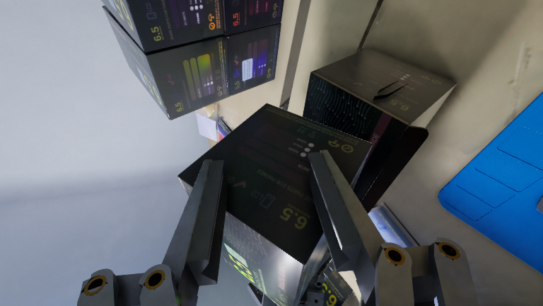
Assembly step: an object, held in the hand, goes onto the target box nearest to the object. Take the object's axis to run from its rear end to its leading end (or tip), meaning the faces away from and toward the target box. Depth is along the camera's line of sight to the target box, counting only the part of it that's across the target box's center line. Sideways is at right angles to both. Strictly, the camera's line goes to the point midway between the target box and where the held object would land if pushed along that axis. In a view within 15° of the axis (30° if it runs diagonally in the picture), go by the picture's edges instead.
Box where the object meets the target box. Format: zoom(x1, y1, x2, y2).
zoom(130, 0, 430, 300)
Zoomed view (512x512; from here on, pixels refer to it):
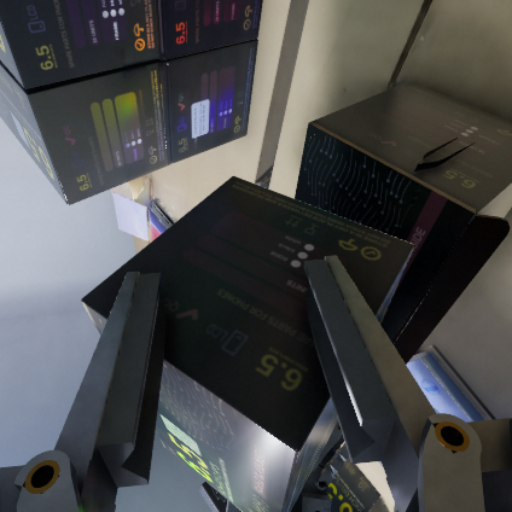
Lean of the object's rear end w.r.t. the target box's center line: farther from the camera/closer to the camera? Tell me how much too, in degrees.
4 deg closer
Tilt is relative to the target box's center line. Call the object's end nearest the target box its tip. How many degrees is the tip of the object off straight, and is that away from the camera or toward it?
4°, away from the camera
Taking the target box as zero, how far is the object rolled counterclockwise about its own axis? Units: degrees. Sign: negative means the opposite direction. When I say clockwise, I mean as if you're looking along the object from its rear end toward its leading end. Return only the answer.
4
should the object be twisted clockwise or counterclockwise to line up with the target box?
clockwise
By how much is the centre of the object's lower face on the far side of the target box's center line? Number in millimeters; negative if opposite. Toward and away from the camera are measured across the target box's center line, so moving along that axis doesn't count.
16
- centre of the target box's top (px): [338, 279]
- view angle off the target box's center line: 52 deg
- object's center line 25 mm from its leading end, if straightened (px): [270, 334]
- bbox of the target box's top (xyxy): [273, 121, 478, 391]
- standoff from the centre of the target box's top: 29 mm
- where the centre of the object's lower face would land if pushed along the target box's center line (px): [329, 290]
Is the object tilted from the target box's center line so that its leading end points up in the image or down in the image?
up
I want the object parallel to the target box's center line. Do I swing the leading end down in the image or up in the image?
down
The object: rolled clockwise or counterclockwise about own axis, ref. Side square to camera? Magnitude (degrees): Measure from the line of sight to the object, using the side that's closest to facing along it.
15 deg counterclockwise
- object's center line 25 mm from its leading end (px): [278, 341]
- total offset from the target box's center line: 16 mm
